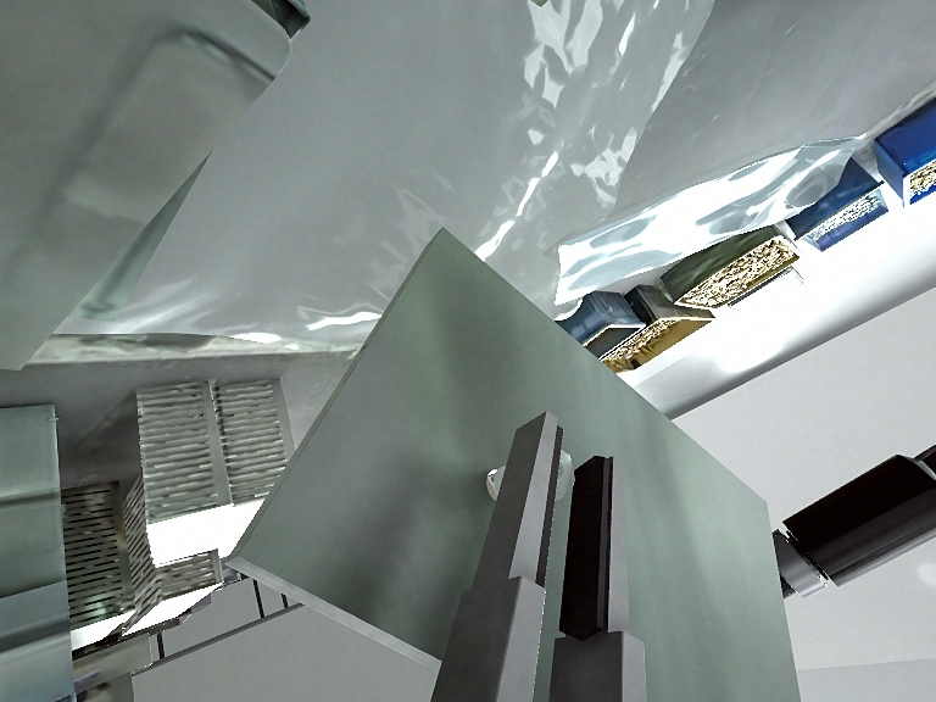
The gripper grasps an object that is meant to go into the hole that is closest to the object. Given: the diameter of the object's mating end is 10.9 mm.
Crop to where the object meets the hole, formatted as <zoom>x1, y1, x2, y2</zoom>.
<zoom>430, 430, 560, 560</zoom>
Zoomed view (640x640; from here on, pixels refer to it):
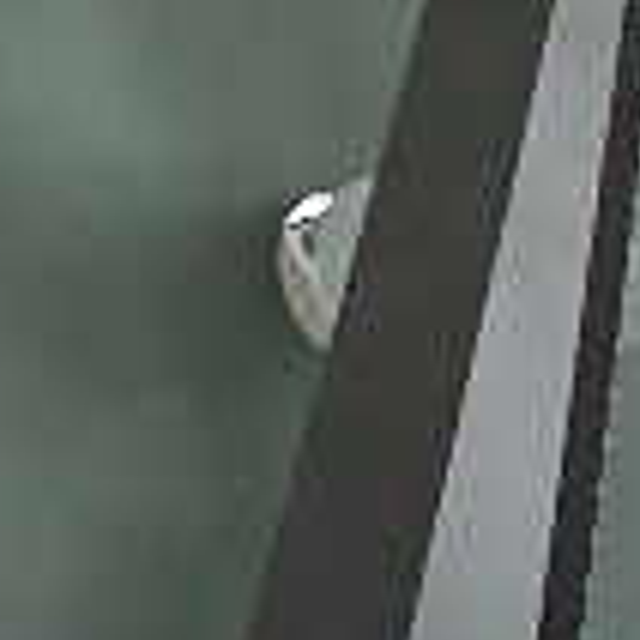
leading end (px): (377, 263)
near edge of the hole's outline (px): (286, 299)
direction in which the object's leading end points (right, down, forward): [-0.52, 0.38, 0.77]
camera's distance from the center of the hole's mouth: 16.3 cm
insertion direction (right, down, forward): [-0.59, 0.44, 0.68]
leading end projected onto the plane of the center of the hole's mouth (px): (345, 275)

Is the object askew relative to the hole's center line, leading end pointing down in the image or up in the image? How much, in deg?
up, 3°

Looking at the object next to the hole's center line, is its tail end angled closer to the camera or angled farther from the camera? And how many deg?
closer, 7°

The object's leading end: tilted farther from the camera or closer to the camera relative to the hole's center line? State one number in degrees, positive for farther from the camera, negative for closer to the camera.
7
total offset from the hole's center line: 0.01 cm
